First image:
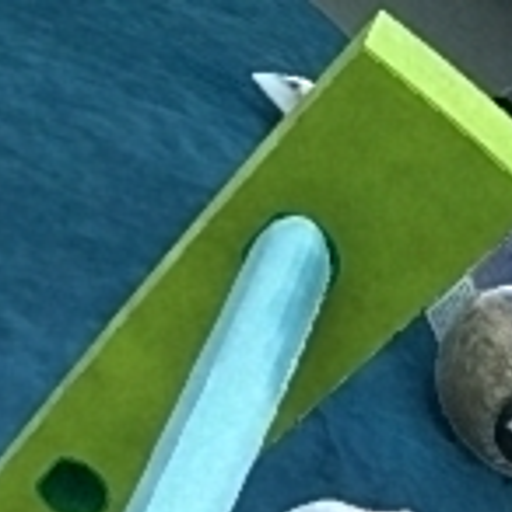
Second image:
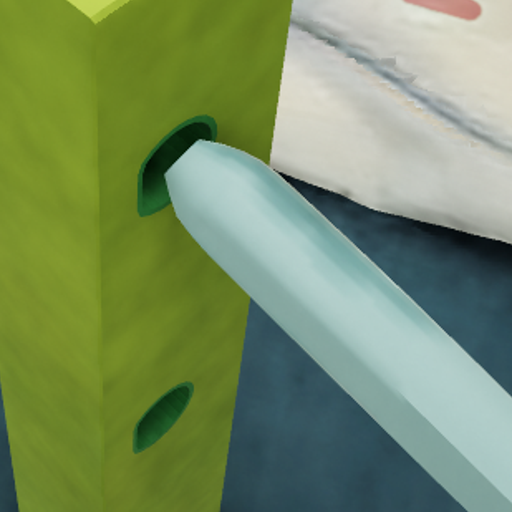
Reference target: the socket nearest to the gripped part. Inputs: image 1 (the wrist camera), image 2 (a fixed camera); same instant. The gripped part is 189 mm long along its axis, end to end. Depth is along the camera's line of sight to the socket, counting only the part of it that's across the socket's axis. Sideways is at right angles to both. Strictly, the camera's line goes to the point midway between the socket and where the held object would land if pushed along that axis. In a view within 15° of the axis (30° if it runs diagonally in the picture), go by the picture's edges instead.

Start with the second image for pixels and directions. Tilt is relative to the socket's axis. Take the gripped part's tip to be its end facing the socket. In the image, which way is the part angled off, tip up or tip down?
Tip up

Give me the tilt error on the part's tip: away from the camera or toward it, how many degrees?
Toward the camera, 22°

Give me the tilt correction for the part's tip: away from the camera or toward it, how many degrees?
Away from the camera, 22°

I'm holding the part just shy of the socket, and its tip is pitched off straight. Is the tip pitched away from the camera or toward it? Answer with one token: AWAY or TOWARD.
TOWARD

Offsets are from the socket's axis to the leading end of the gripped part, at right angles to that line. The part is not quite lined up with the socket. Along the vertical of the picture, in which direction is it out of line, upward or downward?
Upward

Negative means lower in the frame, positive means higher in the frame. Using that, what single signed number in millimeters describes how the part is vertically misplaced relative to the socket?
+1.8 mm

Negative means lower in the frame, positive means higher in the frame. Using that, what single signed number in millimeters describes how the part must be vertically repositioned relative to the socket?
-1.8 mm

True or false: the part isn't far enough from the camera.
True

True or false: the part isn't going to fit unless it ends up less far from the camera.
False

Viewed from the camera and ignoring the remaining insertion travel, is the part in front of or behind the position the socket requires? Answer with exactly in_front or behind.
in_front
